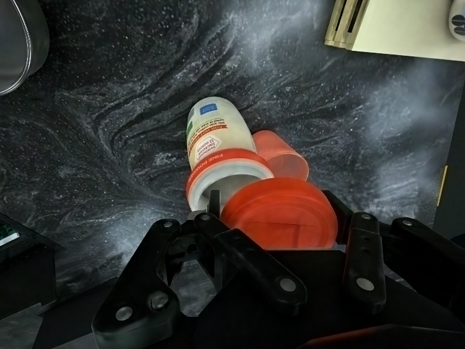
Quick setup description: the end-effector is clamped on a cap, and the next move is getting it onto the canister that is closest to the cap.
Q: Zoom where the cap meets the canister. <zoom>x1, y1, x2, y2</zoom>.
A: <zoom>140, 80, 350, 290</zoom>
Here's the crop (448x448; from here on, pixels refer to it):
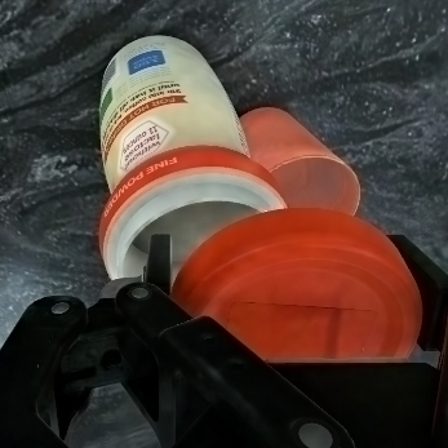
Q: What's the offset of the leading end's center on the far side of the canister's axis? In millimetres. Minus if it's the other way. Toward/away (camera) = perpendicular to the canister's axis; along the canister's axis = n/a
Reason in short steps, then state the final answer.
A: Leading end at (287, 307), canister at (205, 267)
Gap along the axis ≈ 30.6 mm
Pushed straight on, it lands at (259, 243)
Its miss has a component of 5.4 px toward the camera
Scale that way ≈ 1.94 px/mm
Offset = 5.4 / 1.94 = 2.8 mm
Answer: -2.8
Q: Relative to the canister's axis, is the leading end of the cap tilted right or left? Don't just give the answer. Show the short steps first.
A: Leading end at (287, 307)
10 mm back along its center line: (293, 331)
If it were straight, that would be at (298, 333)
The difference has a component of 4.0 px left
At about 3.4 px/mm, that's 4.0 / 3.4 = 1.2 mm
Its rear end leans asin(1.2 / 10) = 7° that way, so its leading end points right
Answer: Right
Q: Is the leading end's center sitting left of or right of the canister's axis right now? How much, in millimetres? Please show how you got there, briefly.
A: Leading end at (287, 307), canister at (205, 267)
Gap along the axis ≈ 30.6 mm
Pushed straight on, it lands at (259, 243)
Its miss has a component of 59.5 px right
Scale that way ≈ 2.73 px/mm
Offset = 59.5 / 2.73 = 21.8 mm
Answer: Right, 21.8 mm
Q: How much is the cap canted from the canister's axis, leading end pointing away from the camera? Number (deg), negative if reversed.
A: +7
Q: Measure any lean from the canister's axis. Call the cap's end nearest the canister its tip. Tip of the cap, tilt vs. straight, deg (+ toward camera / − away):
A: -7°
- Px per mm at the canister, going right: 2.7
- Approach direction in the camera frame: [-0.17, -0.58, 0.79]
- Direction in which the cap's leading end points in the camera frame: [-0.03, -0.52, 0.86]
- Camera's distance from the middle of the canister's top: 17.4 cm
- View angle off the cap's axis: 45°
